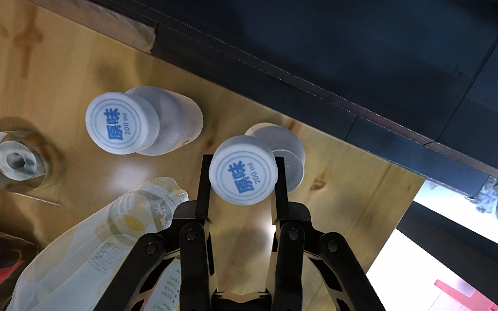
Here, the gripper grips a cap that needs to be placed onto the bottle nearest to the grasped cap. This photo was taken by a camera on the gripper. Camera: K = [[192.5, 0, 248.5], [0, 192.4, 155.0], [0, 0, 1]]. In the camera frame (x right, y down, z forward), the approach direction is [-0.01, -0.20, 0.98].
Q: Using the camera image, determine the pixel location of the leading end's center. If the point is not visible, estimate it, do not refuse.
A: [243, 165]

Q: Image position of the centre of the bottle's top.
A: [280, 172]

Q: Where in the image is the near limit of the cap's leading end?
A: [233, 136]

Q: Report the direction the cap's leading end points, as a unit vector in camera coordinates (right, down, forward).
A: [-0.01, -0.35, 0.94]

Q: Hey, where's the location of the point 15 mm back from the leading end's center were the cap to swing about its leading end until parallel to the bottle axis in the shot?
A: [243, 171]

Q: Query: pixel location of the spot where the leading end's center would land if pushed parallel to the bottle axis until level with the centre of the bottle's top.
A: [244, 162]

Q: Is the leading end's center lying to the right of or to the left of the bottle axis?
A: left

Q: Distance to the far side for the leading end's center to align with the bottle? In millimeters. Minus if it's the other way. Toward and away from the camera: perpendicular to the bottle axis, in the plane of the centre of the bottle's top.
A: 13.6

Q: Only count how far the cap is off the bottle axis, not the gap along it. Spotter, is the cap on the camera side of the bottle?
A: Yes

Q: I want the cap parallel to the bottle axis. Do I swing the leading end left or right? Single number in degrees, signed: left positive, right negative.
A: 3

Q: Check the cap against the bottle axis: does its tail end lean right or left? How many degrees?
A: left, 3°

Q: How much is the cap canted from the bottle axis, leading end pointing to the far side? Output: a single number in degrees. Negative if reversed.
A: -8

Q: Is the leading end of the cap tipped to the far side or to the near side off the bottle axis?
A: near side

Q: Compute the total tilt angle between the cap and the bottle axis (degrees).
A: 9°
